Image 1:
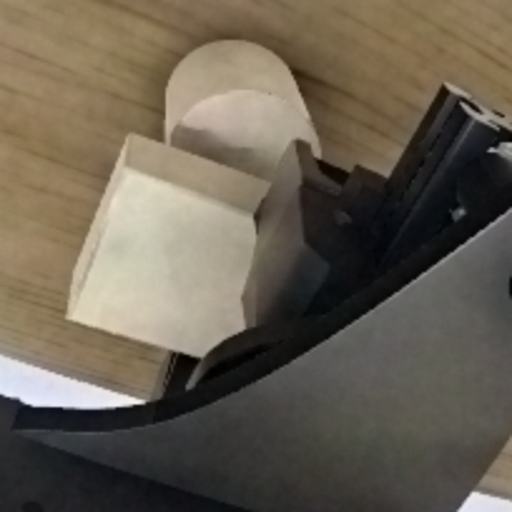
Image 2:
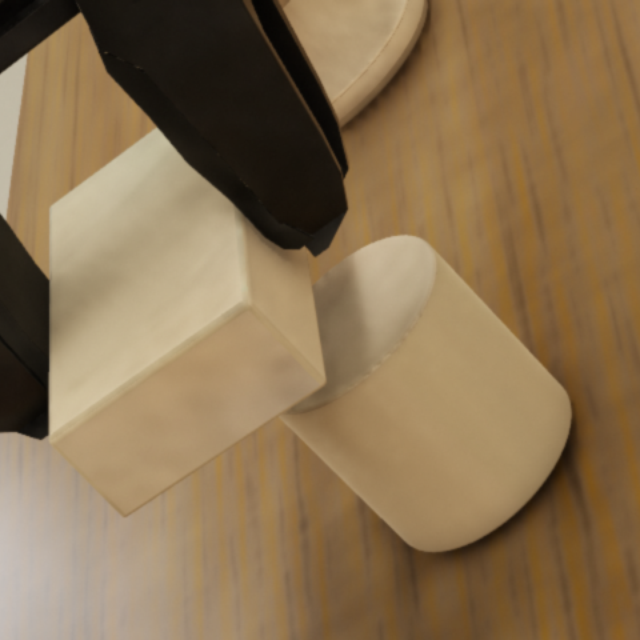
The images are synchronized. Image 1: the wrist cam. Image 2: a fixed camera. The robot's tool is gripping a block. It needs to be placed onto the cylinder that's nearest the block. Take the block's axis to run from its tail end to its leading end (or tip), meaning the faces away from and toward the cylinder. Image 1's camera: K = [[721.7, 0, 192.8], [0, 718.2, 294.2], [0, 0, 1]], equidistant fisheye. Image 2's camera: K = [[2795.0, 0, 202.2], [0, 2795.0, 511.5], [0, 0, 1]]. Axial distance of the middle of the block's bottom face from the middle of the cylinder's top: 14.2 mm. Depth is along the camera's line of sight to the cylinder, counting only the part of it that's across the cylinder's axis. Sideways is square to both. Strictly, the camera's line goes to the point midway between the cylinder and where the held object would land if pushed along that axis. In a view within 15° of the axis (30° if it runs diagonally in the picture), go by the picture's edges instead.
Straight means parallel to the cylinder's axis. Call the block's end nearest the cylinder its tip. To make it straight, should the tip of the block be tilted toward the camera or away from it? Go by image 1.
The tip should be tilted 3.1° toward the camera.
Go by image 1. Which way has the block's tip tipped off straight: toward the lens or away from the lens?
Away from the lens, by 3.1°.
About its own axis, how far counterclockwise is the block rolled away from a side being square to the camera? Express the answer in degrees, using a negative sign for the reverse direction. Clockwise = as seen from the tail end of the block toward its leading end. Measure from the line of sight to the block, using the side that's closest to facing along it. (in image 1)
-33.6
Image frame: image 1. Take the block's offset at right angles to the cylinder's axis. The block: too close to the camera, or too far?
Too far
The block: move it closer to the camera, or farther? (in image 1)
Closer
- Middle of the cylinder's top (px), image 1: [244, 161]
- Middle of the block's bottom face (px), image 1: [259, 258]
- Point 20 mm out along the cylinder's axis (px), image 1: [254, 219]
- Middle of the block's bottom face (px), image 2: [213, 326]
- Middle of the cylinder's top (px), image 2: [345, 321]
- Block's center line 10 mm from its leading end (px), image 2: [163, 272]
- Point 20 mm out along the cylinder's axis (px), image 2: [244, 220]
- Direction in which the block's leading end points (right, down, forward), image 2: [0.62, 0.64, 0.45]
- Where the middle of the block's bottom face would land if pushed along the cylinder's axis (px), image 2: [285, 397]
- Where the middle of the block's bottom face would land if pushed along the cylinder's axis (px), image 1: [251, 216]
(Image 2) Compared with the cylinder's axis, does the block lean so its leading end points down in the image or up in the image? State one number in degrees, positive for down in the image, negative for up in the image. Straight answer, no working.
+3.0
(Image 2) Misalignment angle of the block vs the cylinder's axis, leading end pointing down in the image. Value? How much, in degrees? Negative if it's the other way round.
+3.0
